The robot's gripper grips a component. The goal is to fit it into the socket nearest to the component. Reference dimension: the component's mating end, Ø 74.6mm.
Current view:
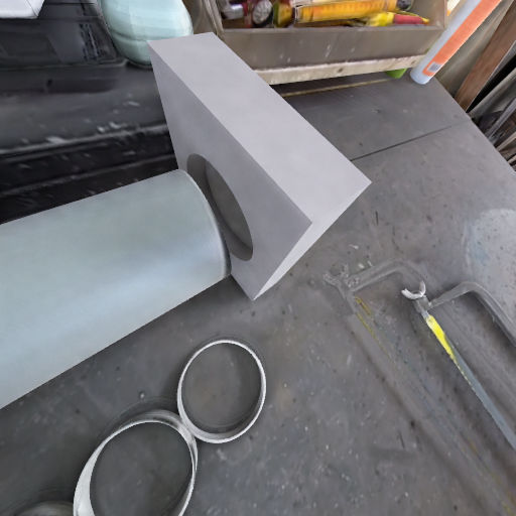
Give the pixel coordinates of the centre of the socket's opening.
[218, 213]
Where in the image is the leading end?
[203, 226]
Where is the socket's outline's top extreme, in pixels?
[187, 158]
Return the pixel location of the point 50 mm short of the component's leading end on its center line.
[124, 261]
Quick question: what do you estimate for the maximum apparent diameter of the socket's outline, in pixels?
121 px
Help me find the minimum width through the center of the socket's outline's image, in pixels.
36 px
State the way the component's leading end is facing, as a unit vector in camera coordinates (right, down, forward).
[0.80, -0.46, 0.38]
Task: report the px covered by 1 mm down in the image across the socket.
1.6
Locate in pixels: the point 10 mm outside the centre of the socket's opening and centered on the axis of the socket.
[205, 220]
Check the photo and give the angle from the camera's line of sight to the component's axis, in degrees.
77°
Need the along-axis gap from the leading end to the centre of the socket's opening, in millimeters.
12.1 mm
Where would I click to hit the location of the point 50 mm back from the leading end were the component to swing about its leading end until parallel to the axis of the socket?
[128, 267]
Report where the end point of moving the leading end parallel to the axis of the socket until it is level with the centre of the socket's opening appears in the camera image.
[218, 218]
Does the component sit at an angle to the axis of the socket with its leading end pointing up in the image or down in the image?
down
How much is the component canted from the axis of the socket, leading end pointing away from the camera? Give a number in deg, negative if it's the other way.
1
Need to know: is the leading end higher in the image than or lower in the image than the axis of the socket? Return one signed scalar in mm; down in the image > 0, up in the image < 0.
2.8
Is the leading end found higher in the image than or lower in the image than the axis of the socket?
lower
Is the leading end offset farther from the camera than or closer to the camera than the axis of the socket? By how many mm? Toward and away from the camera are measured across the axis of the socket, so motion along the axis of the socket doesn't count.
Can't tell exactly from this view: probably between 1.0 mm farther and 11.0 mm farther. I'd look again from closer, or from another side.
